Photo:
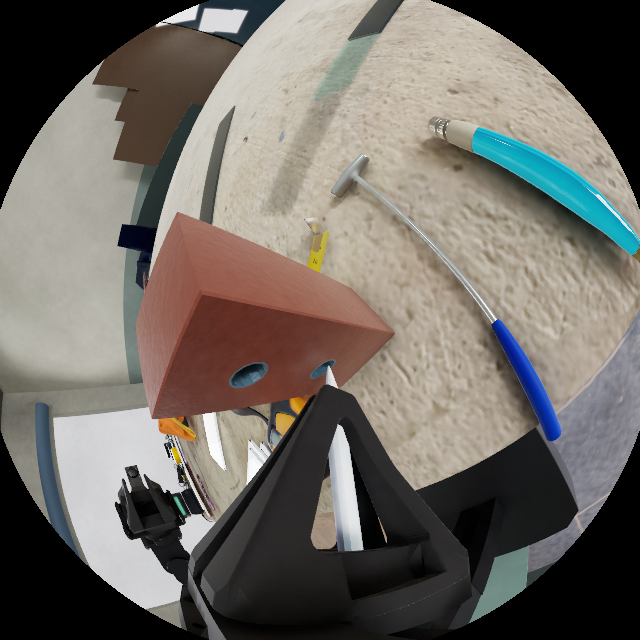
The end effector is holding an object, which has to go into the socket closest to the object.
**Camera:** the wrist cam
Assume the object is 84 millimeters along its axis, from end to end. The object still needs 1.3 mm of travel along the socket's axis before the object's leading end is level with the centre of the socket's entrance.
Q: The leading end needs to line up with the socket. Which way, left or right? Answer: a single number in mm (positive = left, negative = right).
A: 2.8

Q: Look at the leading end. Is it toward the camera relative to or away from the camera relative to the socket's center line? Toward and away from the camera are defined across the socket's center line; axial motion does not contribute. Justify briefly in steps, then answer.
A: Leading end at [328, 366], socket at [323, 369]
Gap along the axis ≈ 1.3 mm
Pushed straight in, it lands at [327, 364]
Its miss has a component of 1.6 px toward the camera
Scale that way ≈ 0.7 px/mm
Offset = 1.6 / 0.7 = 2.3 mm
Final answer: toward

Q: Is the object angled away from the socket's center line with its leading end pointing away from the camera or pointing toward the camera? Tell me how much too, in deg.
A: 24 degrees away

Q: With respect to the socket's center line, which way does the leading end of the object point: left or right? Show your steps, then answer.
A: Leading end at [328, 366]
50 mm back along its center line: [342, 478]
If it were straight, that would be at [398, 456]
The difference has a component of 52.6 px left
At about 2.71 px/mm, that's 52.6 / 2.71 = 19.4 mm
Its tail end leans asin(19.4 / 50) = 23° that way, so its leading end points right
Final answer: right

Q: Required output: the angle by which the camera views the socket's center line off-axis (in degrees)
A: 71

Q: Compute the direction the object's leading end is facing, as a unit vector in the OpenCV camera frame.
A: [-0.07, -0.63, 0.77]

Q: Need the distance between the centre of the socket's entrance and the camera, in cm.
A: 10.8 cm
